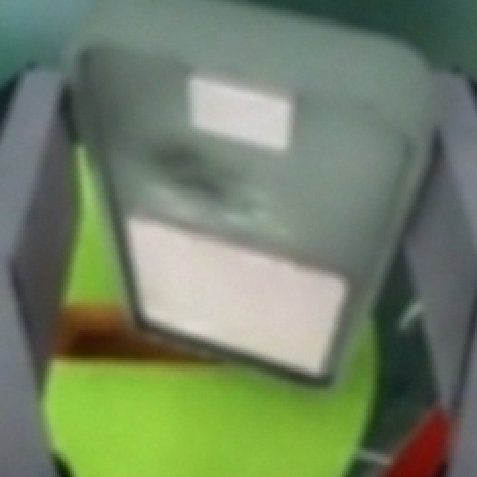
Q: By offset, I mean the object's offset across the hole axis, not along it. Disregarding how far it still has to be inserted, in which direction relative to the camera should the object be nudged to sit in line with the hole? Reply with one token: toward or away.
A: away
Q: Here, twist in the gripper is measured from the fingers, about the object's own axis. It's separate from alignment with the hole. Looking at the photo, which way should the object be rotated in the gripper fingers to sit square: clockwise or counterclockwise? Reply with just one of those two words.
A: counterclockwise
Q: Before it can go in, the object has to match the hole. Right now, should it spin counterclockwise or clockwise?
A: counterclockwise
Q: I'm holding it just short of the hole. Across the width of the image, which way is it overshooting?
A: To the right.
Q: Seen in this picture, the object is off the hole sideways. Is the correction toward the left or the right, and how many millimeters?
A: Toward the left, 17.4 mm
